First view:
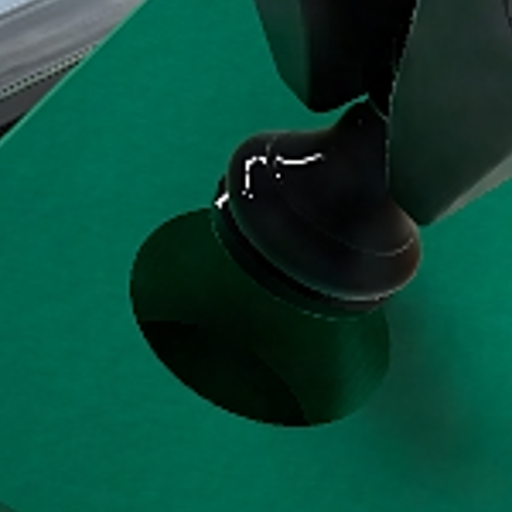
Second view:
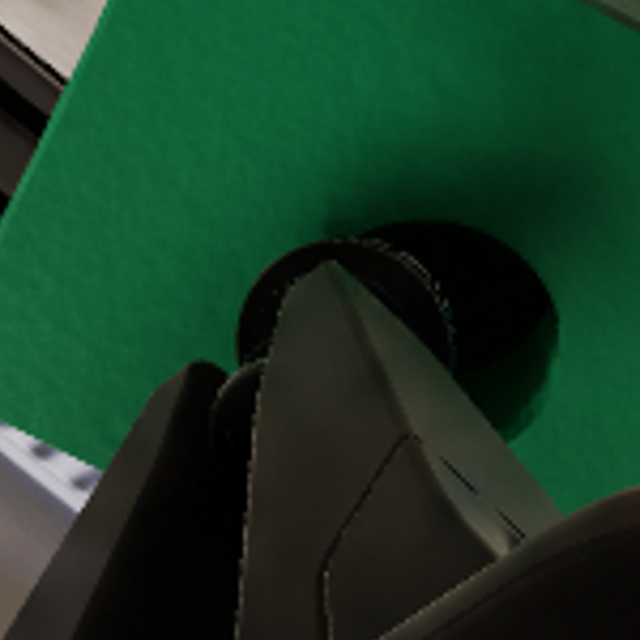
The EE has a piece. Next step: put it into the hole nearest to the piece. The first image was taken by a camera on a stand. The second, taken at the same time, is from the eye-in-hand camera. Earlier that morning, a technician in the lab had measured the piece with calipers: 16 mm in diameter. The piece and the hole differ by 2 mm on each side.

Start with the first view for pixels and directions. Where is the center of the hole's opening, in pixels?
(265, 313)

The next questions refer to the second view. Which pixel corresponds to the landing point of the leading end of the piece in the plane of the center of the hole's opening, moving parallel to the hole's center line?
(360, 321)

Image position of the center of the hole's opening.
(427, 344)

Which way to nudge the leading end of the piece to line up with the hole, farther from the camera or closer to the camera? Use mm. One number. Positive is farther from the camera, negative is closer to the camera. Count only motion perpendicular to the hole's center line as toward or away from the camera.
1.1

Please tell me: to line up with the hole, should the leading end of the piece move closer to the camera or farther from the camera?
farther

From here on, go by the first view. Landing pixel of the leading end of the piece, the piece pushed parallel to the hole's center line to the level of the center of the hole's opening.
(285, 267)

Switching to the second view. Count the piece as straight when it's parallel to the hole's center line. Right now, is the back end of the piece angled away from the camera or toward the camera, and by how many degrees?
Toward the camera, 8 degrees

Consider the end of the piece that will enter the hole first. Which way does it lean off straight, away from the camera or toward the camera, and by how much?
Away from the camera, 8°

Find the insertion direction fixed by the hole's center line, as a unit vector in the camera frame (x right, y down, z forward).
[0.11, -0.27, 0.96]

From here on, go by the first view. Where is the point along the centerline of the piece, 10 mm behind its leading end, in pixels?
(368, 158)

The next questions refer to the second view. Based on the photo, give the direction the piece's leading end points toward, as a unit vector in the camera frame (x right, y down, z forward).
[0.28, -0.11, 0.95]

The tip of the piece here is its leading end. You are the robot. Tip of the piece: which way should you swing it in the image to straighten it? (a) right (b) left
b

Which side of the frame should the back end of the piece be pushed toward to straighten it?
Right

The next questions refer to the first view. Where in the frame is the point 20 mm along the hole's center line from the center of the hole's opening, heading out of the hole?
(382, 140)

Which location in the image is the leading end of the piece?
(295, 251)

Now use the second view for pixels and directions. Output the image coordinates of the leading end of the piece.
(358, 332)

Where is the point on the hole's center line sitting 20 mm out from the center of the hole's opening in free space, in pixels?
(414, 483)

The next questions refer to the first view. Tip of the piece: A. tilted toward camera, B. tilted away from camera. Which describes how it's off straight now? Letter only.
A

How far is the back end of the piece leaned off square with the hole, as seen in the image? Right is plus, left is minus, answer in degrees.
4°

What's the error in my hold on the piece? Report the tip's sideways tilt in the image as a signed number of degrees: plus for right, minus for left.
-4°
